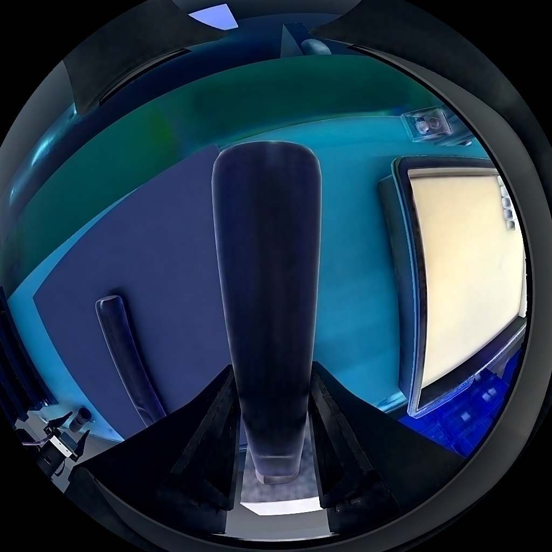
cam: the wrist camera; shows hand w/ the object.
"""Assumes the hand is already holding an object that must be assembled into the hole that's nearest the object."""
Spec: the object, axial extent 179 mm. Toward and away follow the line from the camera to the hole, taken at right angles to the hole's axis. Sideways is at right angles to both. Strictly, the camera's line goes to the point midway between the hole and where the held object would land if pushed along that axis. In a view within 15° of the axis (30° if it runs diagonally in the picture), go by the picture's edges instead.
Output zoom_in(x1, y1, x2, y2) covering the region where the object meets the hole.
zoom_in(170, 330, 350, 510)
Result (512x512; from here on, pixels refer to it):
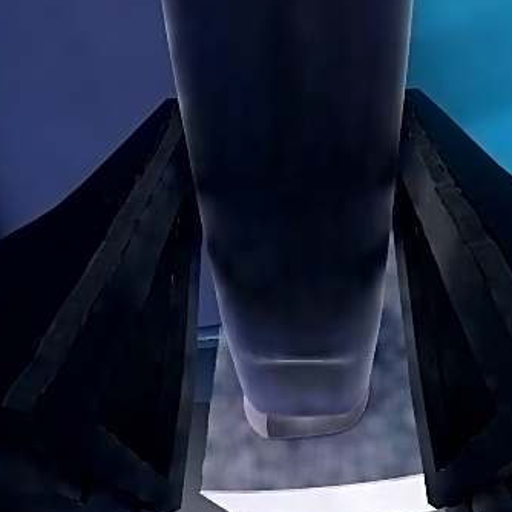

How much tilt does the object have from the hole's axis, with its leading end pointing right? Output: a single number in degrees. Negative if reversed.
-10

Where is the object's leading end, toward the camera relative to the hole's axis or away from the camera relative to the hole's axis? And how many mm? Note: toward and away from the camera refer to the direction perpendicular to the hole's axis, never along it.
2.0 mm away

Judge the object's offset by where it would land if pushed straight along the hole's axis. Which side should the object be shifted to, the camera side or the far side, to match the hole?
The camera side, 2.0 mm.

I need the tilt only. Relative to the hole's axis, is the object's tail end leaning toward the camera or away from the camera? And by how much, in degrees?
13° toward

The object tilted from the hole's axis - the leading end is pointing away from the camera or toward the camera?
away
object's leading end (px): (304, 371)
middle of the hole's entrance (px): (305, 391)
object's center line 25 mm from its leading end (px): (302, 335)
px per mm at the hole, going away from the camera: 3.0
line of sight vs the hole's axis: 30°
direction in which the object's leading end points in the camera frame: [0.02, 0.95, 0.31]
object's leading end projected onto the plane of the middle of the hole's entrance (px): (311, 381)
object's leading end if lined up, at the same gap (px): (298, 382)
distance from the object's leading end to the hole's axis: 3.5 mm
